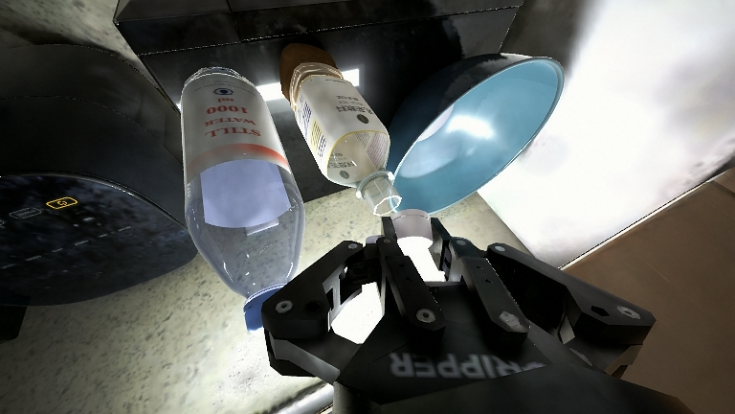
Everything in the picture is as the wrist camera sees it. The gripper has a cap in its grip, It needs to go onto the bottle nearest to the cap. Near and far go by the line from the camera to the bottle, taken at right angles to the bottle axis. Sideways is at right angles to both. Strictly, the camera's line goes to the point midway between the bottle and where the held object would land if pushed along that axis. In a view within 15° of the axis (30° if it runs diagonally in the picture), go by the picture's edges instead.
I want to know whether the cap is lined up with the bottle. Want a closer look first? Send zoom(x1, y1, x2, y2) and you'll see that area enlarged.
zoom(340, 170, 440, 270)
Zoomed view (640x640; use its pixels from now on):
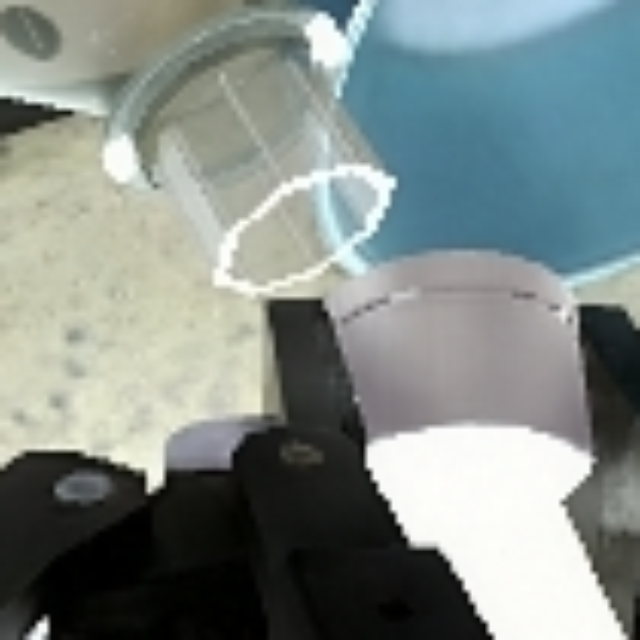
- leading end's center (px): (444, 316)
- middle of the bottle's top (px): (303, 231)
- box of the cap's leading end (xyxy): [316, 248, 573, 375]
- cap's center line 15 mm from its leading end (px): (456, 436)
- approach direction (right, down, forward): [-0.43, -0.77, 0.48]
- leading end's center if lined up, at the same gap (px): (368, 338)
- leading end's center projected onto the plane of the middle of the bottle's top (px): (377, 214)
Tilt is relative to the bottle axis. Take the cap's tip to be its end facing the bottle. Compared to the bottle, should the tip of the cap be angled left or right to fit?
Left.
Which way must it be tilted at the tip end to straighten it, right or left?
left
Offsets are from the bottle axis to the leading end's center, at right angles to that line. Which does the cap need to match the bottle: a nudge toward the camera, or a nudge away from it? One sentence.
It needs a nudge toward the camera.
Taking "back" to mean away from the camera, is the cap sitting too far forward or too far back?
too far back
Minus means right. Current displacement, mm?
-8 mm
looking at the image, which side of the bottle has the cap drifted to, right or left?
right
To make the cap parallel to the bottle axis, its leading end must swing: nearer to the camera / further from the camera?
nearer
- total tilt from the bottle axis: 26.0°
